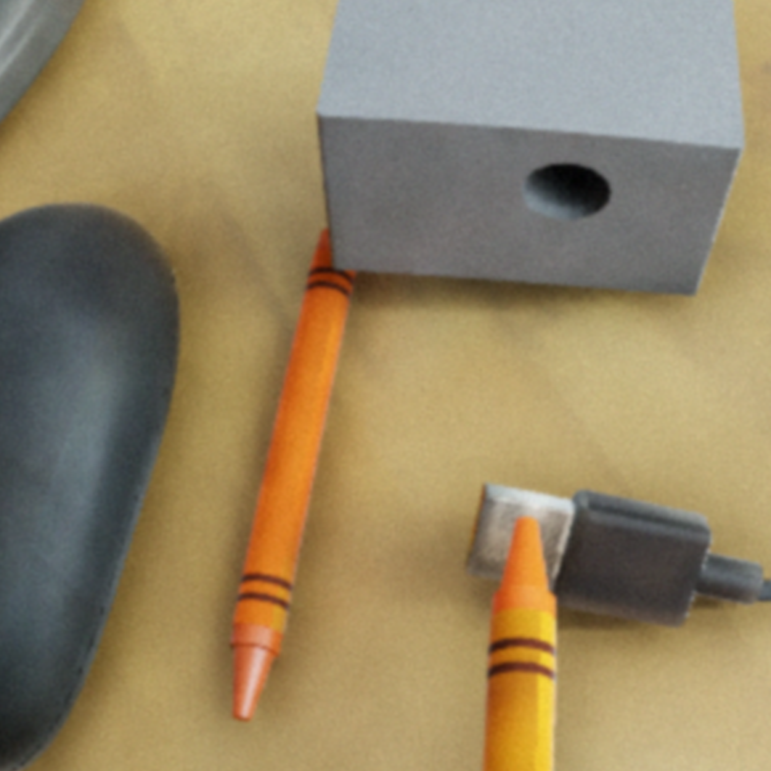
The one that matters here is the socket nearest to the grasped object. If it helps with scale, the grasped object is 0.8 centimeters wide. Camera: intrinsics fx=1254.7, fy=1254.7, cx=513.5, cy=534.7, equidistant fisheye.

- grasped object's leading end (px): x=526, y=519
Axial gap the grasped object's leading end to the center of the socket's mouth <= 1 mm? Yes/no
no
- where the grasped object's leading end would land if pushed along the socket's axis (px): x=542, y=199
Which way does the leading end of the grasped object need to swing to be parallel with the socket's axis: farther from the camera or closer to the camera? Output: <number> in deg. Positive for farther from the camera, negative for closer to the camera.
-5
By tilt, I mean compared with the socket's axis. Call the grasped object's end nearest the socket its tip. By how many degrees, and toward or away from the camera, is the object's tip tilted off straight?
5 degrees, away from the camera.
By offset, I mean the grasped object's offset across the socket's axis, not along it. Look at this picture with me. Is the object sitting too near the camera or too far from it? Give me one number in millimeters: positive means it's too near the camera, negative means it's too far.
-2 mm
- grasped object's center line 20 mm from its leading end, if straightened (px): x=518, y=673
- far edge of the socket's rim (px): x=564, y=219
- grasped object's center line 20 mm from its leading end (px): x=521, y=668
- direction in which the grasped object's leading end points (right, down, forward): [0.04, -0.88, 0.48]
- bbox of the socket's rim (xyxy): [521, 163, 611, 219]
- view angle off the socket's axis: 51°
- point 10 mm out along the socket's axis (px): x=564, y=247
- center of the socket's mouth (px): x=566, y=192
